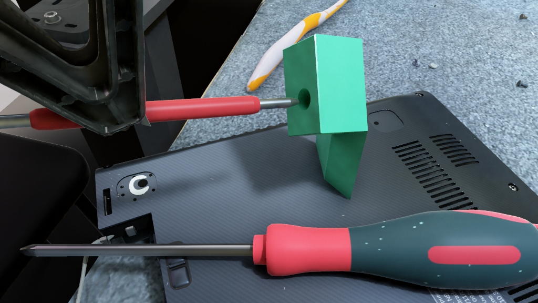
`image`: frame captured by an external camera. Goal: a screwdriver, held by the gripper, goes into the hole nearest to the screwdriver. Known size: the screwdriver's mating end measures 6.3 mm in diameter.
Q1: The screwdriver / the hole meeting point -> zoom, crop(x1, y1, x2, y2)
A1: crop(220, 40, 350, 170)
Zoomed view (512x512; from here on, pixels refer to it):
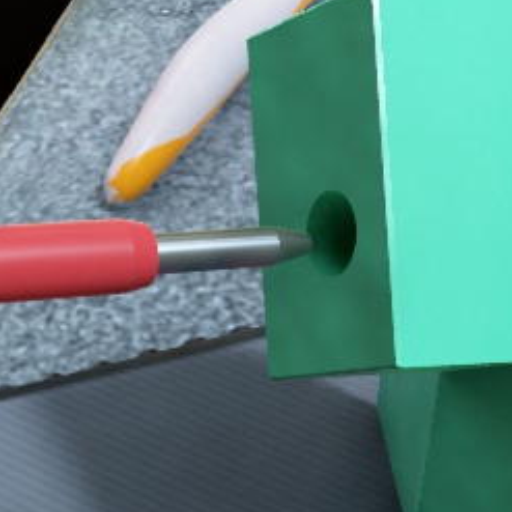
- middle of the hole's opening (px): x=330, y=233
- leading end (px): x=307, y=243
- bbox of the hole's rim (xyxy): [306, 189, 356, 277]
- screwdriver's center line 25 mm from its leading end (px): x=56, y=260
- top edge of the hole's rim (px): x=331, y=189
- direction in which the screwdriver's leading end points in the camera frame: [0.90, -0.11, 0.42]
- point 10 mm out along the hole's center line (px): x=242, y=233
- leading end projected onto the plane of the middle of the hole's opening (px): x=348, y=243
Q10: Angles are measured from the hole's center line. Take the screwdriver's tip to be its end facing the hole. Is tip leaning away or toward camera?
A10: toward
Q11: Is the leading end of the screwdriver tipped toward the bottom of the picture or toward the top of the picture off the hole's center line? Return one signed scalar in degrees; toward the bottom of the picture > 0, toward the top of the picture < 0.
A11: -3
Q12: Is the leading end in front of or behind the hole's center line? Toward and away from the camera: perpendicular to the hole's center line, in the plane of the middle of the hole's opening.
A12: in front
